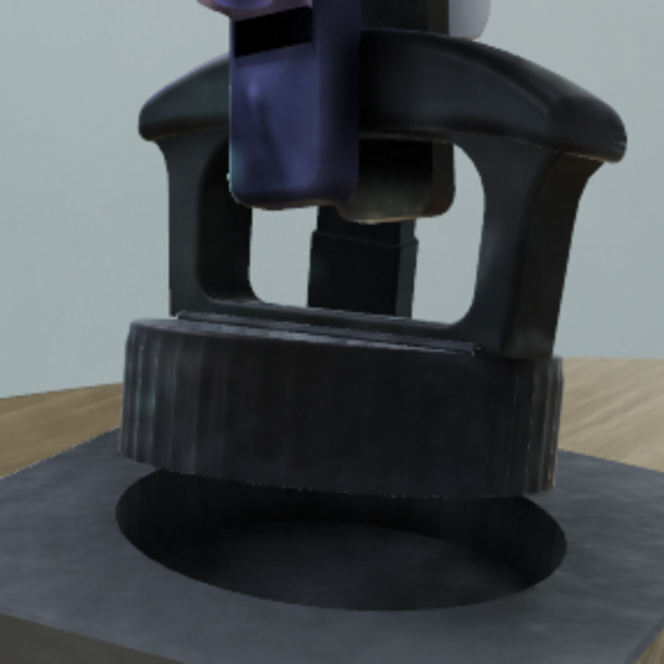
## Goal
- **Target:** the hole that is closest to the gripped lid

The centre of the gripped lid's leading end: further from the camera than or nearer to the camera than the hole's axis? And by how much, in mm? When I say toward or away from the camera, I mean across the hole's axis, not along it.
1 mm nearer

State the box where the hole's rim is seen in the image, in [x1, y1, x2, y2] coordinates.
[115, 449, 567, 611]

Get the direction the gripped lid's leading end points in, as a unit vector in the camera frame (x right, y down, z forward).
[-0.09, 0.98, 0.20]

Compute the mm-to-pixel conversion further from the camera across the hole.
2.2

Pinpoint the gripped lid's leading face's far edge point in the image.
[342, 449]

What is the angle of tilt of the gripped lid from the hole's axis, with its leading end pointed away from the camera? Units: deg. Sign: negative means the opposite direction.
-13

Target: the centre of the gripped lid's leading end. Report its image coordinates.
[340, 469]

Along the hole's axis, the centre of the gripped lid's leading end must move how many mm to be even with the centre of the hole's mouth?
9 mm

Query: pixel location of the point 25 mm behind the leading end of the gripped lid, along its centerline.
[350, 310]

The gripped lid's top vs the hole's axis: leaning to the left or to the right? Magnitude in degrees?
1 degree left

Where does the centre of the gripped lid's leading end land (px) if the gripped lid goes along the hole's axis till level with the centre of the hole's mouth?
[336, 522]

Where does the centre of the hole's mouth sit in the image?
[345, 521]

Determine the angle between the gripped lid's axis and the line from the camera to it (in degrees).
84
